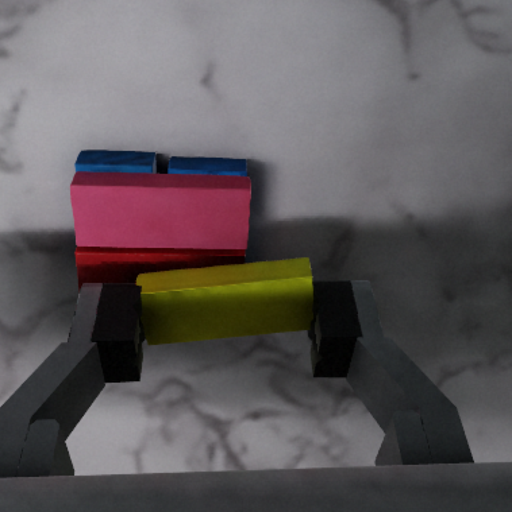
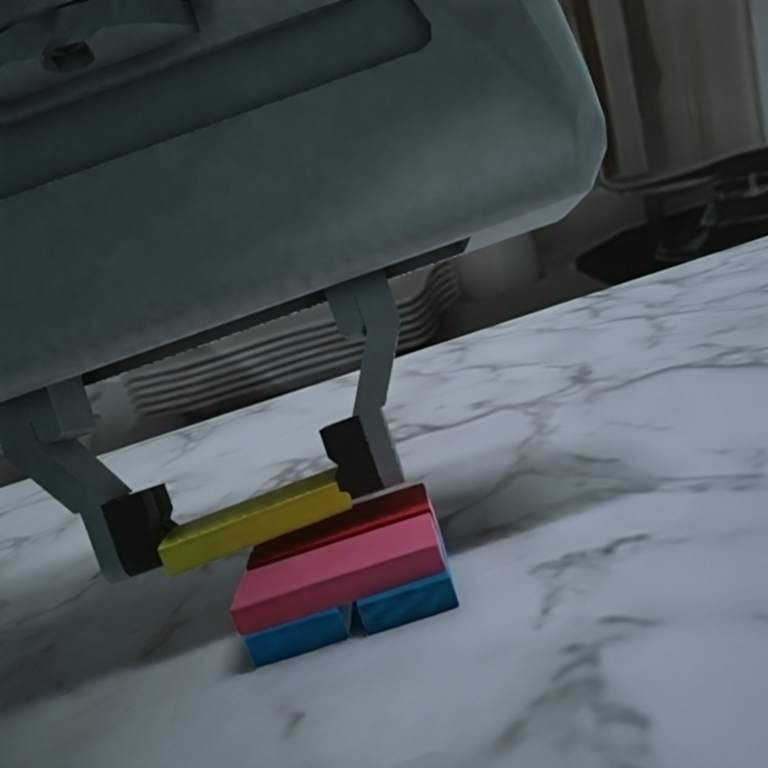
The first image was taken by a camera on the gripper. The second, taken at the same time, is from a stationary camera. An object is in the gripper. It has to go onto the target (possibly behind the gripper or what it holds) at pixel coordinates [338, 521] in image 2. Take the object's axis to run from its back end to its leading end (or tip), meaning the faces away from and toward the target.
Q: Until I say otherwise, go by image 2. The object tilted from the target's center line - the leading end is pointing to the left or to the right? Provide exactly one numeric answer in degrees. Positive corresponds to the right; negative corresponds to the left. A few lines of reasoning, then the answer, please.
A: Leading end at (263, 532)
10 mm back along its center line: (248, 492)
If it were straight, that would be at (248, 492)
The difference has a component of 0.3 px to the left
At about 4.44 px/mm, that's 0.3 / 4.44 = 0.1 mm
Its back end leans asin(0.1 / 10) = 1° that way, so its leading end points to the right
=> +1

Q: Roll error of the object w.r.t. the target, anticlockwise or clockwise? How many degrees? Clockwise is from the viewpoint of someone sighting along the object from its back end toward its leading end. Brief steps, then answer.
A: Across its leading end, its midline runs from (173, 566) to (351, 499)
Matched to the target, that would run from (176, 562) to (351, 501)
So it's rolled about 8° anticlockwise
=> 8° anticlockwise

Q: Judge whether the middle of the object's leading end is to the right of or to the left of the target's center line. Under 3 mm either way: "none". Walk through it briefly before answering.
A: Leading end at (263, 532), target at (338, 521)
Gap along the axis ≈ 3.3 mm
Pushed straight on, it lands at (268, 545)
Its miss has a component of 74.2 px to the left
Scale that way ≈ 4.37 px/mm
Offset = 74.2 / 4.37 = 17.0 mm
=> left

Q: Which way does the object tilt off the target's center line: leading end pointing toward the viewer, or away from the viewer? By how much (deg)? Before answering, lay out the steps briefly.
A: If it were straight, the object would be seen about 74° from end-on
It's seen about 78° from end-on
Its back end leans 78 - 74 = 4° away from the viewer, so its leading end points toward the viewer
=> 4° toward

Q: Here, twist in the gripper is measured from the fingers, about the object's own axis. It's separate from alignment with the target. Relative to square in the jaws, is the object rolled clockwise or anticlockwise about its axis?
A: anticlockwise
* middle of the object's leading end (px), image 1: (227, 291)
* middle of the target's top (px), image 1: (161, 282)
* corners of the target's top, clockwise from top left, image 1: (73, 252), (246, 255), (242, 311), (80, 309)
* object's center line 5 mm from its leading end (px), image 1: (227, 306)
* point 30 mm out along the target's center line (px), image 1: (145, 384)
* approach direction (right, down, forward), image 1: [-0.04, -0.46, 0.89]
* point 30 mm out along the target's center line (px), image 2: (295, 400)
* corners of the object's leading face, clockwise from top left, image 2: (179, 555), (347, 491), (354, 507), (167, 578)
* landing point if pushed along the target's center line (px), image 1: (227, 281)

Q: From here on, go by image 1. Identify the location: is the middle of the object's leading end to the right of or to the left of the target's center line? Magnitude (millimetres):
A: 17.1 mm right

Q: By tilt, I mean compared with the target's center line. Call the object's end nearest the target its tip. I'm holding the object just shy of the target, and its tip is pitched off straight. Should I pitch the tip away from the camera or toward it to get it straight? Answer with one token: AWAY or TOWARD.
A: AWAY

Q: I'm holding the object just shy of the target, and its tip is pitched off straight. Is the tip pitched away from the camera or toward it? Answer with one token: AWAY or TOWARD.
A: TOWARD
